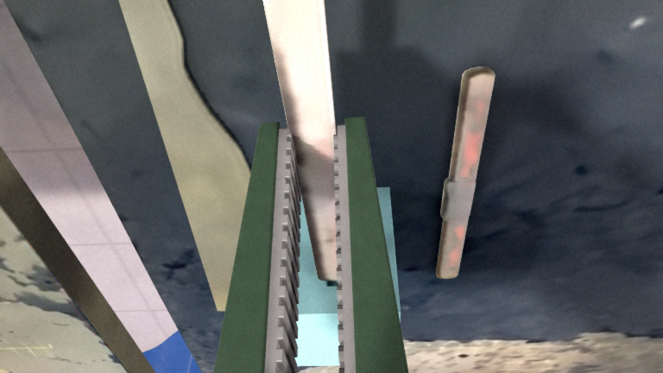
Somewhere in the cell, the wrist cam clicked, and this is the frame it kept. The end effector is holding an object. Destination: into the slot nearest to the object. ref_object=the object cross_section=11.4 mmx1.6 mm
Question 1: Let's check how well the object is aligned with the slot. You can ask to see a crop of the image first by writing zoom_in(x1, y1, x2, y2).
zoom_in(280, 190, 390, 300)
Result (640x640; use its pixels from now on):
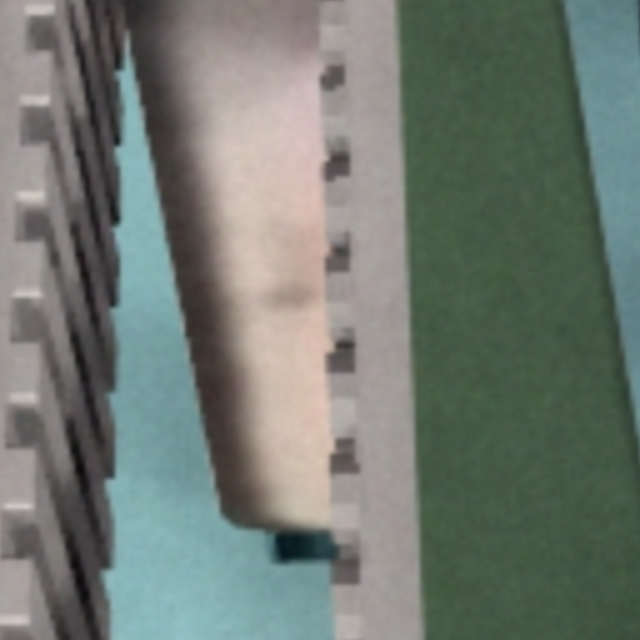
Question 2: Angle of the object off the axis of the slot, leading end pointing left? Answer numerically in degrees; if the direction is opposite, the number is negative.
-1
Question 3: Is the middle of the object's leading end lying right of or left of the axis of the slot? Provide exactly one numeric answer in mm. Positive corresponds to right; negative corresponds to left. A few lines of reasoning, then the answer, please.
Leading end at [313, 522], slot at [365, 541]
Gap along the axis ≈ 1.8 mm
Pushed straight in, it lands at [315, 539]
Its miss has a component of 50.1 px left
Scale that way ≈ 15.81 px/mm
Offset = 50.1 / 15.81 = 3.2 mm
Final answer: -3.2
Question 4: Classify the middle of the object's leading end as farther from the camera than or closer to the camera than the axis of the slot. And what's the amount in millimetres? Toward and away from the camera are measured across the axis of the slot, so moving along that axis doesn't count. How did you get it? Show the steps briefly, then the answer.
Leading end at [313, 522], slot at [365, 541]
Gap along the axis ≈ 1.8 mm
Pushed straight in, it lands at [315, 539]
Its miss has a component of 6.9 px farther from the camera
Scale that way ≈ 13.45 px/mm
Offset = 6.9 / 13.45 = 0.5 mm
Final answer: farther, 0.5 mm
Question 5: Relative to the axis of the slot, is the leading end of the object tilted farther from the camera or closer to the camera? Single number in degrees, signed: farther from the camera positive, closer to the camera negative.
8
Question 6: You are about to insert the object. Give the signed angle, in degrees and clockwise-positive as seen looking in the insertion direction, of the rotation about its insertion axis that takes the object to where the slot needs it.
+3°
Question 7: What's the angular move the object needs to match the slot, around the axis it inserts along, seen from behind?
3 degrees clockwise
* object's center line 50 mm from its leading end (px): [249, 69]
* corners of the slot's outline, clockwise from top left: [266, 524], [465, 519], [466, 558], [265, 563]
